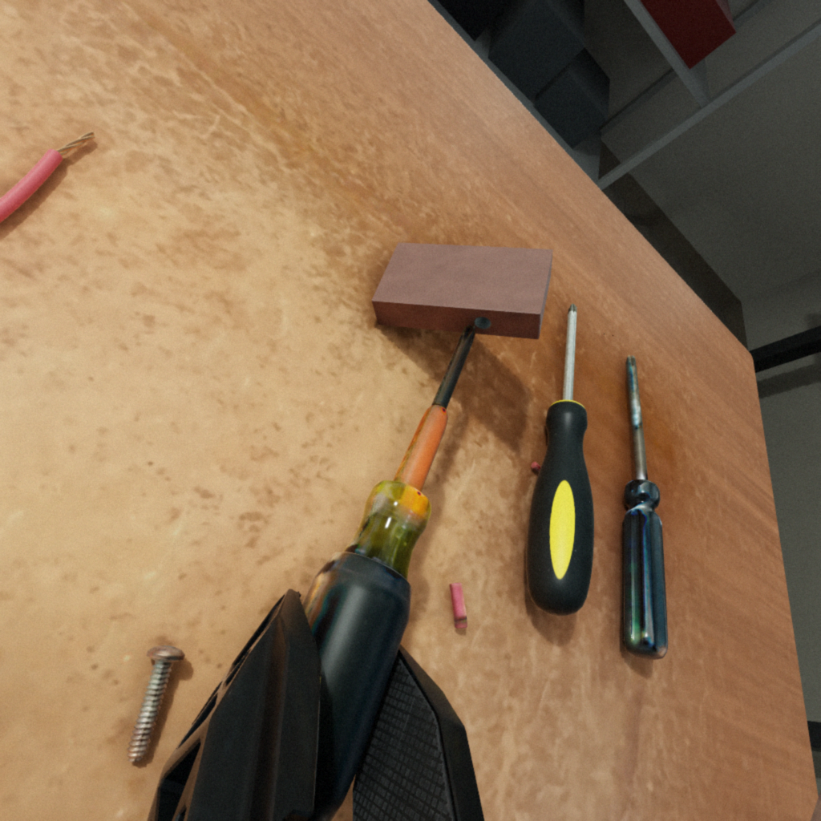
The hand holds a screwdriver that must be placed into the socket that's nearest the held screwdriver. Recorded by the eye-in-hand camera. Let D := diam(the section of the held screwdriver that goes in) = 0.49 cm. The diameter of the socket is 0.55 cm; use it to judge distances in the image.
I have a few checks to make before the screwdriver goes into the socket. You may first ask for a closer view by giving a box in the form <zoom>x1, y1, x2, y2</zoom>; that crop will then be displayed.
<zoom>410, 280, 530, 400</zoom>
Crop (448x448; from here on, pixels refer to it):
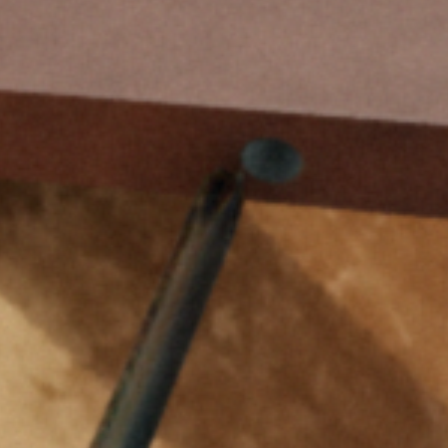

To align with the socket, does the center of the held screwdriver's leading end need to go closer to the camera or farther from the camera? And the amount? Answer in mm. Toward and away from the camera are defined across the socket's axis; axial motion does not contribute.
2.4 mm closer

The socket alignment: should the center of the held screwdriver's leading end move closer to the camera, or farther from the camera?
Closer

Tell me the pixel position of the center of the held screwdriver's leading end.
(231, 177)

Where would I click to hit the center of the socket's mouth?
(271, 160)

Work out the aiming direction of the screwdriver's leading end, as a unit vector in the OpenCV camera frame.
[0.35, -0.77, 0.53]

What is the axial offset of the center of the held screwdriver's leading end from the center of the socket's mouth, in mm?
1.0

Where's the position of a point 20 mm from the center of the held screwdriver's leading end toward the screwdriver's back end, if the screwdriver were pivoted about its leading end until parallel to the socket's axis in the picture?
(184, 337)

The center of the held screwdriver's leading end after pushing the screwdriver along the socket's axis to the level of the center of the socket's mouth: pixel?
(233, 169)

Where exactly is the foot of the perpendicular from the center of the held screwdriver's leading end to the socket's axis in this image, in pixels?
(269, 168)
